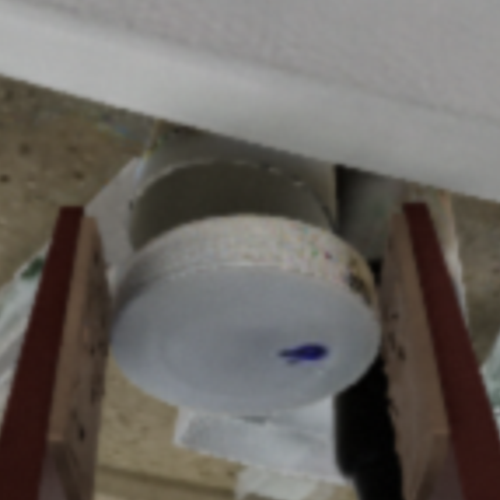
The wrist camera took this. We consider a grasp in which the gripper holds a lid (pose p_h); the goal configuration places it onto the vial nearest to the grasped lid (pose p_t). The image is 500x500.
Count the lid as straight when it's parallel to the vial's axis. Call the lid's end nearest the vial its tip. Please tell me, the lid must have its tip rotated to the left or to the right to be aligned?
To the right.
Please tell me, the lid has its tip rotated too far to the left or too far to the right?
Too far to the left.
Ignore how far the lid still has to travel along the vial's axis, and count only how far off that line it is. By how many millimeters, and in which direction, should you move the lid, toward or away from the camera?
6 mm away from the camera
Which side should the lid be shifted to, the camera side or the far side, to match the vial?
The far side, 6 mm.
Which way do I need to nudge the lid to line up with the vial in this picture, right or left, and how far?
Left, 4 mm
